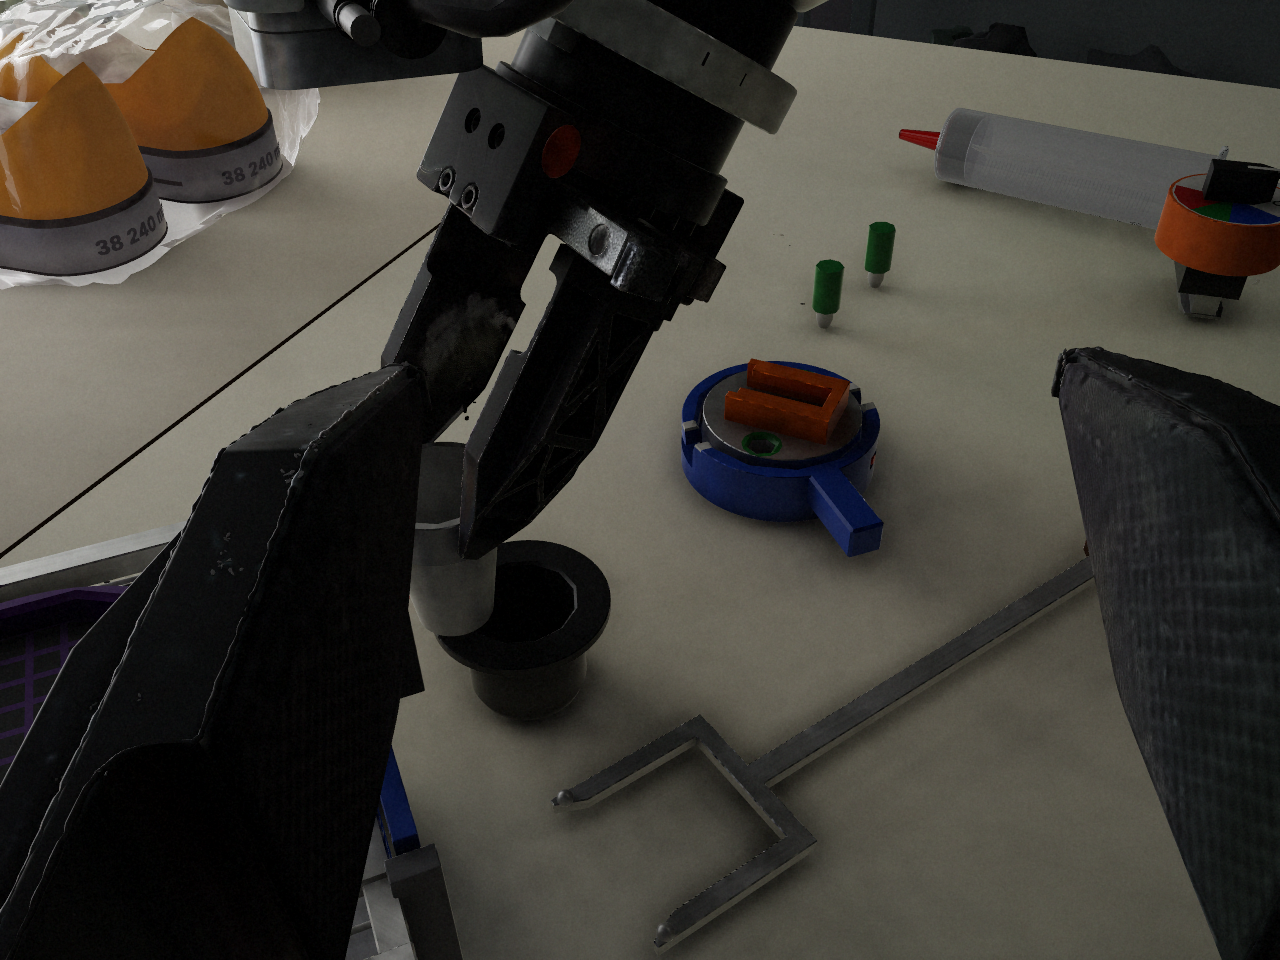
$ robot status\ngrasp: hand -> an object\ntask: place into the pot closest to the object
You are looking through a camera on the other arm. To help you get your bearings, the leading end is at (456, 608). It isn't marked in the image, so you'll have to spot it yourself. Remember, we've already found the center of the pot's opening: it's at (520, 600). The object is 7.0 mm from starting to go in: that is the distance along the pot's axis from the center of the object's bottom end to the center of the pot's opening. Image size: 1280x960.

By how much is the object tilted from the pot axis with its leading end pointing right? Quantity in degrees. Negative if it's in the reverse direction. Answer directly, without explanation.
0
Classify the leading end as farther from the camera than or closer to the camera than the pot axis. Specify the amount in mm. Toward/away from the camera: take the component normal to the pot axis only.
6.3 mm closer
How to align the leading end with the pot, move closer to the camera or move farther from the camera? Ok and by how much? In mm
6.3 mm farther
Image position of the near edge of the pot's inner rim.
(527, 640)
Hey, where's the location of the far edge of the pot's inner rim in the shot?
(514, 563)
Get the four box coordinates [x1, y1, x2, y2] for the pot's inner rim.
[465, 562, 575, 641]
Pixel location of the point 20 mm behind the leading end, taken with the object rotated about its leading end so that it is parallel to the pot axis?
(446, 553)
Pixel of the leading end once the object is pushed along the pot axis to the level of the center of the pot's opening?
(459, 626)
